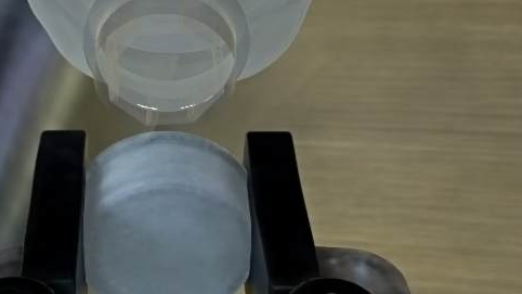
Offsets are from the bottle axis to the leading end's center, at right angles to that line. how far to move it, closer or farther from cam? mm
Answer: closer, 4 mm
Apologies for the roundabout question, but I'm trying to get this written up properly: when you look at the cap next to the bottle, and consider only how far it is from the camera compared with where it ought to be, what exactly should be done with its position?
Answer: Move it closer to the camera
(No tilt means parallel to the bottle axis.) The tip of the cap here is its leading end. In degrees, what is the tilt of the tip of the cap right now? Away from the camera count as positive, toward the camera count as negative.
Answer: +4°
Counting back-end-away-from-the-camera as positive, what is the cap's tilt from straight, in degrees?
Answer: -4 degrees
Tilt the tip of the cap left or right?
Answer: Right
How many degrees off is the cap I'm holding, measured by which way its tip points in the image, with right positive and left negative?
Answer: -3°
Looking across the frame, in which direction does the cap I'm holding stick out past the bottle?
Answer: To the right.
